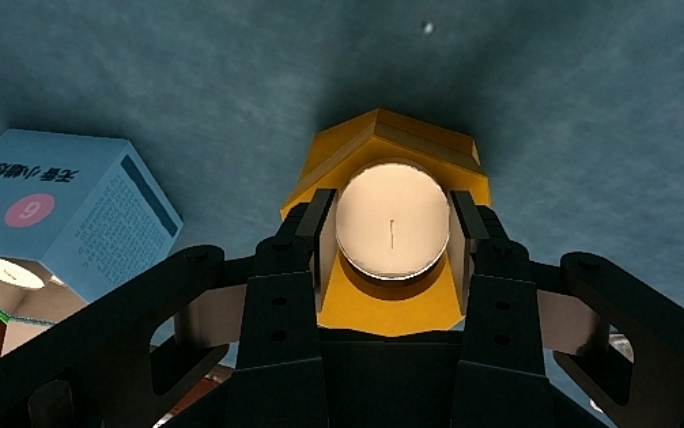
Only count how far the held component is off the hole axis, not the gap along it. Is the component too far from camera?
No
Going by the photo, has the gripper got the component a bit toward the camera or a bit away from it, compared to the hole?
A bit toward the camera, 17 mm.
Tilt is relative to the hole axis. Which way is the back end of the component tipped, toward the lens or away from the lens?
Toward the lens
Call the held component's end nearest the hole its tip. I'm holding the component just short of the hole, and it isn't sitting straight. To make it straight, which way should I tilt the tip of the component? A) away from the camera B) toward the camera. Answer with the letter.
B
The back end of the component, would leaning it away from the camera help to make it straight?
Yes
